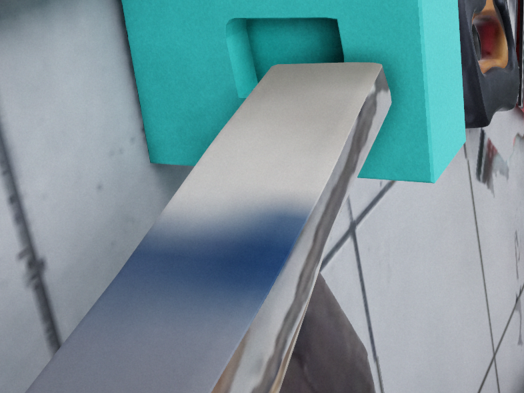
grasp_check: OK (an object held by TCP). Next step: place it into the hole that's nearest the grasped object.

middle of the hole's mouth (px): (284, 58)
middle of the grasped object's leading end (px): (332, 94)
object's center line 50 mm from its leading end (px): (267, 213)
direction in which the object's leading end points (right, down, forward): [0.33, -0.56, 0.76]
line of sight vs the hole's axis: 30.9 degrees
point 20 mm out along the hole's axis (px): (251, 78)
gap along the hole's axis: 6.8 mm
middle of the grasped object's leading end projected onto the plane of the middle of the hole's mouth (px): (341, 86)
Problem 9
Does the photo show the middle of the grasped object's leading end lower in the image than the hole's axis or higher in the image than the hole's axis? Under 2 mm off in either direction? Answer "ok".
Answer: lower
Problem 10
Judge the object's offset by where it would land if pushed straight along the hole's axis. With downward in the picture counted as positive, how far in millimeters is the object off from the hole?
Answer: +5.9 mm
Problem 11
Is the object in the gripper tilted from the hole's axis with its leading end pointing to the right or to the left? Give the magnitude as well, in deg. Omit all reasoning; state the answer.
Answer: left, 5.3 degrees
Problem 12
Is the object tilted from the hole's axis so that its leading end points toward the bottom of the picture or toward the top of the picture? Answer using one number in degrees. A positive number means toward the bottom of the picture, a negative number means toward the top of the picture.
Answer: -14.5
